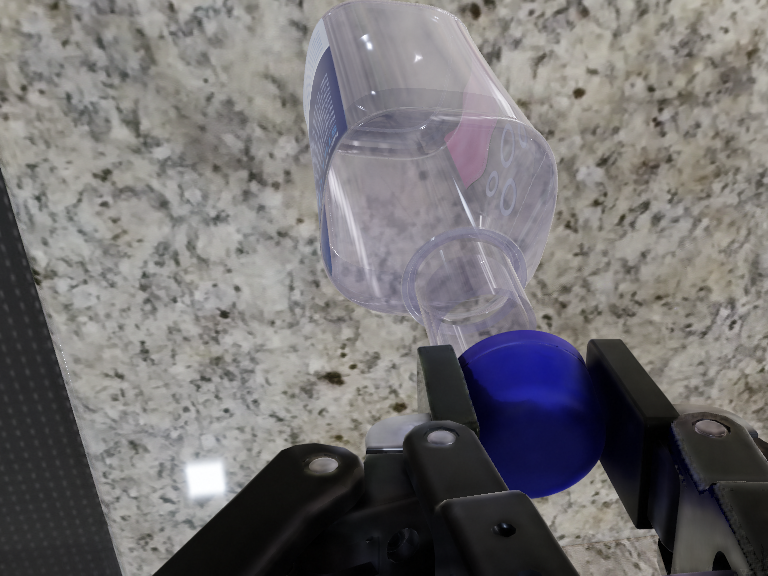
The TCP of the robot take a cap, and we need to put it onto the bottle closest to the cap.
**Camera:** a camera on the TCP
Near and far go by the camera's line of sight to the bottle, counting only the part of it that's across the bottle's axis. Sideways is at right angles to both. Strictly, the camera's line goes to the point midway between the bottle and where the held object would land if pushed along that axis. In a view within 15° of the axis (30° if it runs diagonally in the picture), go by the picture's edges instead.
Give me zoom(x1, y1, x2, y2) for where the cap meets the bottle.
zoom(360, 270, 660, 570)
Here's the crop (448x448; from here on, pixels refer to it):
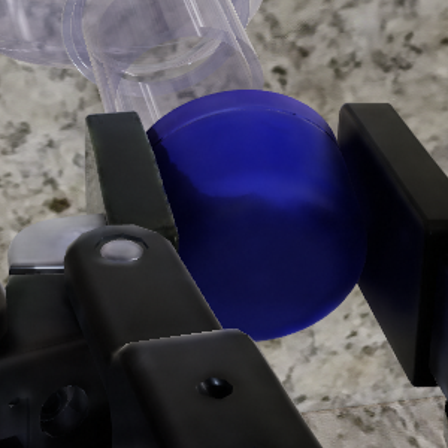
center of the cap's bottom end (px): [231, 173]
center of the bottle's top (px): [184, 93]
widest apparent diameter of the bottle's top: 164 px
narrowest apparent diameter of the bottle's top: 125 px
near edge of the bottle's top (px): [160, 32]
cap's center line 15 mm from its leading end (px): [252, 249]
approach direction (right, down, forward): [-0.13, -0.55, 0.82]
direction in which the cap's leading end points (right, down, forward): [-0.05, -0.57, 0.82]
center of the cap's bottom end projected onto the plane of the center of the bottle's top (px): [198, 90]
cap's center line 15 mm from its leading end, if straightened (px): [261, 247]
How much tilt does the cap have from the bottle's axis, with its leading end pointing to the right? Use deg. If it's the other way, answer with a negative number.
4
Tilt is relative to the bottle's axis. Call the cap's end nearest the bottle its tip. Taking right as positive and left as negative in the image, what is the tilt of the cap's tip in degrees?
4°
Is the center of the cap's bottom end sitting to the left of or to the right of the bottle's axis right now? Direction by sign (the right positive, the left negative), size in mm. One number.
2.3
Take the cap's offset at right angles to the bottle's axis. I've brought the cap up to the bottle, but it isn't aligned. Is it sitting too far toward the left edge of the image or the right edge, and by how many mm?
The right edge, 2.3 mm
